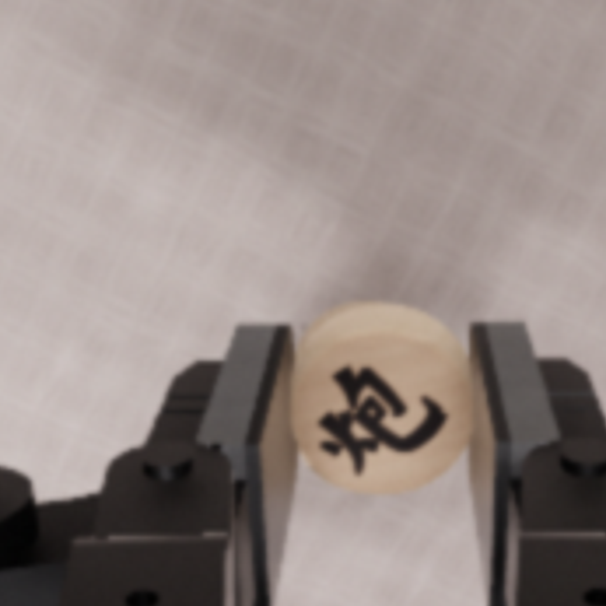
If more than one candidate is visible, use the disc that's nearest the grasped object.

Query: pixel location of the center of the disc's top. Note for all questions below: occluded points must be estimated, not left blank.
[373, 427]

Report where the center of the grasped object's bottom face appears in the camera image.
[383, 382]

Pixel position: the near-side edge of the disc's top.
[356, 355]

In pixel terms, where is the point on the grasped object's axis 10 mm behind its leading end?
[382, 414]

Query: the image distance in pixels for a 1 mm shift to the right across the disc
6.8

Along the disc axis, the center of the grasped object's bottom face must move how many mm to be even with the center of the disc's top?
14.5 mm

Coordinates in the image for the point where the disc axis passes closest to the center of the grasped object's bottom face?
[382, 471]

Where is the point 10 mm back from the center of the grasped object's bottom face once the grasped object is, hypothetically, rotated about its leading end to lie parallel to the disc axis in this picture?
[390, 413]

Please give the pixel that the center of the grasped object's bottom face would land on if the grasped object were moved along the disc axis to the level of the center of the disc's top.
[373, 343]

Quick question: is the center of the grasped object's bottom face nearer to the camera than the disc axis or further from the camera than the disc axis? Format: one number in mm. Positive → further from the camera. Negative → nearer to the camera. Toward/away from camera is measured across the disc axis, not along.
-12.9

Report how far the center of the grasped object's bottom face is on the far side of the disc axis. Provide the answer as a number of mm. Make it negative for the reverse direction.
-12.9

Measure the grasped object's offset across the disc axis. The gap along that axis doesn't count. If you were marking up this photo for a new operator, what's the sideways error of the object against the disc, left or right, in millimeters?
Right, 2.8 mm

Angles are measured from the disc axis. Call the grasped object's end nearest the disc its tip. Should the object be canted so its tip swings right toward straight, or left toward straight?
Left

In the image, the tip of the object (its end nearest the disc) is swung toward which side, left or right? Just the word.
right
